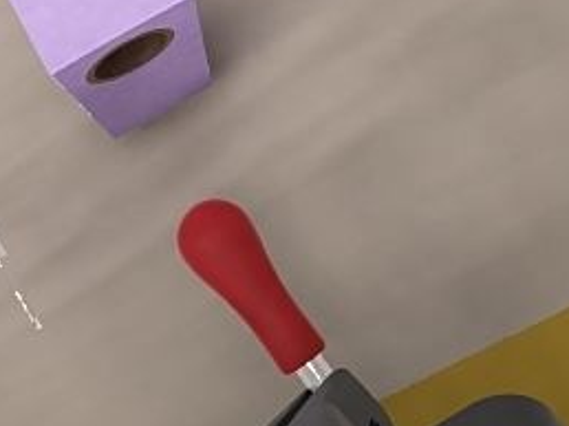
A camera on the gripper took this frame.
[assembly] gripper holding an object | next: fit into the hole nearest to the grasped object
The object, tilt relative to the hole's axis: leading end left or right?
left
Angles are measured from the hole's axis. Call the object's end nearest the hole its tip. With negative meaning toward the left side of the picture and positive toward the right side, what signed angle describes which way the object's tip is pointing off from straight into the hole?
-7°
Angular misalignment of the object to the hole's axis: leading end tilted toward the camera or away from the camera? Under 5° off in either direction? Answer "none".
none
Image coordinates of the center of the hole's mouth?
(130, 56)
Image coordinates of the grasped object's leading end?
(192, 206)
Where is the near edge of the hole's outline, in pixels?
(124, 44)
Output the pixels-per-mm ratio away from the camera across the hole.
1.6
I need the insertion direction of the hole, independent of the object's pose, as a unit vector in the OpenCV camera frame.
[-0.49, -0.86, -0.11]
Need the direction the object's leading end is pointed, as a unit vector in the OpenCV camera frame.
[-0.59, -0.80, -0.12]
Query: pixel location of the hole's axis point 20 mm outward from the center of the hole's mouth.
(178, 142)
